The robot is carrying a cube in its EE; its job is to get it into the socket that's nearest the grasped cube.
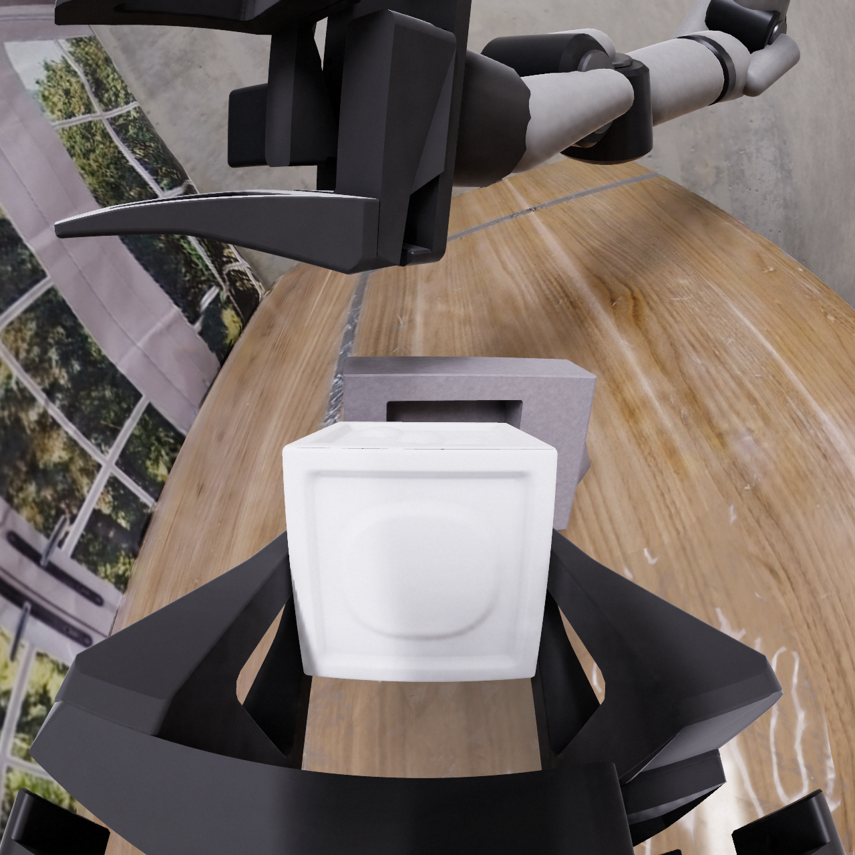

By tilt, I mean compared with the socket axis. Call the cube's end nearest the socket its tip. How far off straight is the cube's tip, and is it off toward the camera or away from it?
18°, away from the camera
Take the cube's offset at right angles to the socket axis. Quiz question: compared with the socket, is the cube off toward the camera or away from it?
Toward it
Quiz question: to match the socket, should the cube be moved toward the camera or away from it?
Away from it
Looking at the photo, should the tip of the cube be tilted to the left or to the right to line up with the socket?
To the left.
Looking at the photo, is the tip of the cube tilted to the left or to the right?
To the right.
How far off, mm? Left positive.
15.3 mm
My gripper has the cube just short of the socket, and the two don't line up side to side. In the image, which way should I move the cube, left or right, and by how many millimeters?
Right, 15.3 mm
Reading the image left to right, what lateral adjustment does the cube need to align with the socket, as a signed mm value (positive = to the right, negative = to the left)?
+15.3 mm
